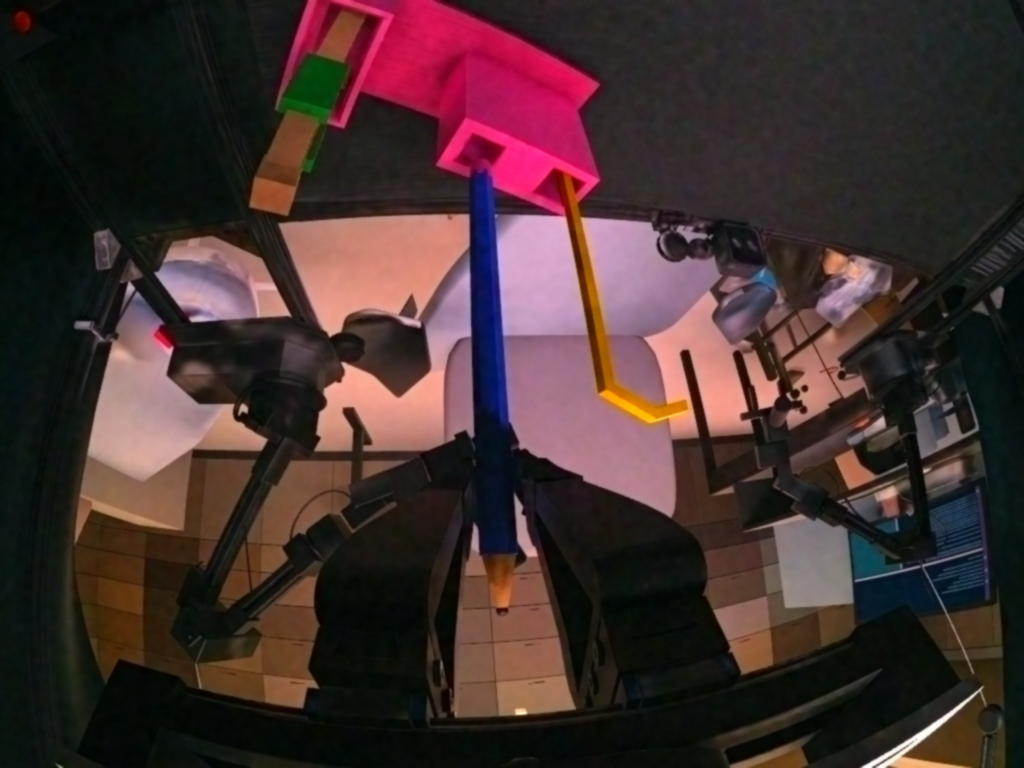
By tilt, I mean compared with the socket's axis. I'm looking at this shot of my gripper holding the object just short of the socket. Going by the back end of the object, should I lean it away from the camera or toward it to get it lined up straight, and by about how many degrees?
Away from the camera, 4°
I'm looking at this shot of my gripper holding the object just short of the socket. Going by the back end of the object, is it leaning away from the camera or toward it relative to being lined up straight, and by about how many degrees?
Toward the camera, 4°
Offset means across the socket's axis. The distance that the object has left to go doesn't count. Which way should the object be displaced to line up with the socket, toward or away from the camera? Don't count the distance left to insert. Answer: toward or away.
toward
